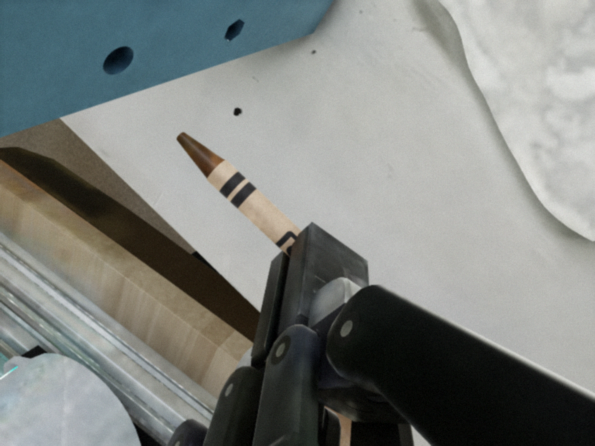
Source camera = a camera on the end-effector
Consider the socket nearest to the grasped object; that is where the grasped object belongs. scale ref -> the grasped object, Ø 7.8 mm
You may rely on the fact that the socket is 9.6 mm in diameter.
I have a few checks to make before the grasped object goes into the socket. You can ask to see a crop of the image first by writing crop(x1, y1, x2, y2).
crop(70, 20, 310, 260)
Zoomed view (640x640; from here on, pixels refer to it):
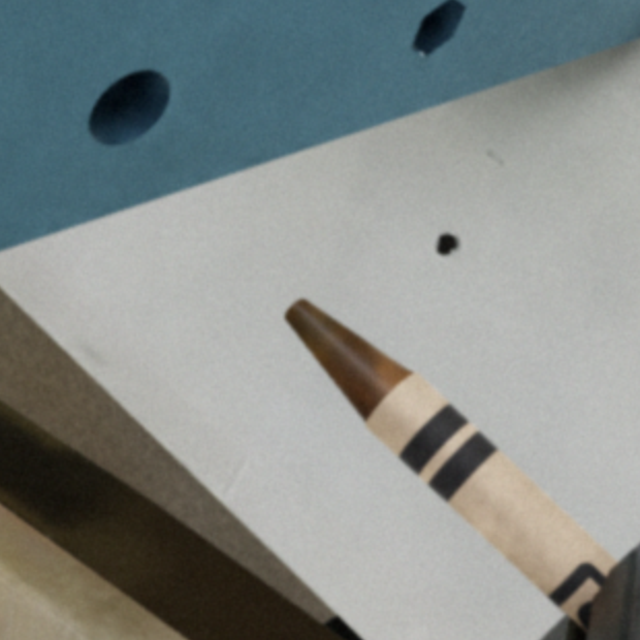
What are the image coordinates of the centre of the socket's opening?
(130, 108)
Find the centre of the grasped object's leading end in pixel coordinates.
(293, 307)
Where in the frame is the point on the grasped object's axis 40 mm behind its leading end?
(576, 573)
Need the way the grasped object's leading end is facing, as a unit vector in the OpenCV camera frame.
[-0.73, -0.69, -0.06]
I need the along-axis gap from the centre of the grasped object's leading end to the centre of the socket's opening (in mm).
26.1 mm
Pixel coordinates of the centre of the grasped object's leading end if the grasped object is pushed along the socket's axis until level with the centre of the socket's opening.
(125, 125)
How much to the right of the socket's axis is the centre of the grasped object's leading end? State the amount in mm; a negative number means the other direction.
-1.5
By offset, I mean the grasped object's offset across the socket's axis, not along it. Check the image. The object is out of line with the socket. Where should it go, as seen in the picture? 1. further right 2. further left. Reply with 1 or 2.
1
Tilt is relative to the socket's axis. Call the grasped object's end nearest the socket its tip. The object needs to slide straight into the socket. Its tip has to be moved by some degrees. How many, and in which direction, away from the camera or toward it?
6 degrees, away from the camera.
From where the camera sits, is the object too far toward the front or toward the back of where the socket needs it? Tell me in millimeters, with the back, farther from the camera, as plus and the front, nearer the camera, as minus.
+1.7 mm
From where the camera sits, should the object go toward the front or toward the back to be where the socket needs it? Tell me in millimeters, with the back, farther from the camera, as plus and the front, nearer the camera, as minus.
-1.7 mm
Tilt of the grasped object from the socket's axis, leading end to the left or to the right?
left
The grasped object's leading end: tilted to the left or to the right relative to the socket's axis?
left
